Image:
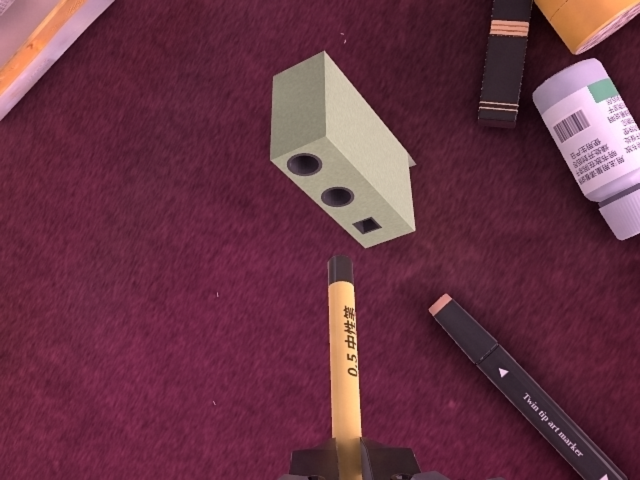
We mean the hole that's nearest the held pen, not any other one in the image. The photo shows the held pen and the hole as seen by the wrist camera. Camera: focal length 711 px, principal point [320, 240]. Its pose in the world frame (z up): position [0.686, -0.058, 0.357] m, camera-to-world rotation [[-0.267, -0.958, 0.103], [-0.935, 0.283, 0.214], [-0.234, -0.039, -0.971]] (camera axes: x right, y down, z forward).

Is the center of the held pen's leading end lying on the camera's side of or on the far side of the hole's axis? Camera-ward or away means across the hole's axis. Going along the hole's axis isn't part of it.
Far side
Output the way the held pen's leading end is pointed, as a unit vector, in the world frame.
[0.84, -0.09, -0.53]
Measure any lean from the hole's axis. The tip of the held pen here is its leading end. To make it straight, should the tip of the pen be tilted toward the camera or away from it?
The tip should be tilted 2° toward the camera.
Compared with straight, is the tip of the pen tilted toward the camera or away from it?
The tip is tilted 2° away from the camera.
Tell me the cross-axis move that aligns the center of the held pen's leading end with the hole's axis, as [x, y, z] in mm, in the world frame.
[1.9, -1.1, 3.5]
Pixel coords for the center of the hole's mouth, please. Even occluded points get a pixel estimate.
[337, 197]
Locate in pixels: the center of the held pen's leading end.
[340, 260]
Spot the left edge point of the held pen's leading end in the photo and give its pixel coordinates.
[327, 261]
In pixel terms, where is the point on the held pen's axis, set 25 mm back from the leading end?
[342, 319]
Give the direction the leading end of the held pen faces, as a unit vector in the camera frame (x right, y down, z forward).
[-0.02, -0.81, 0.58]
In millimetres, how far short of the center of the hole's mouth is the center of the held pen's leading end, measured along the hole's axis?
26.5 mm
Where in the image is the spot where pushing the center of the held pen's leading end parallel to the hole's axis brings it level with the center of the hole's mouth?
[338, 203]
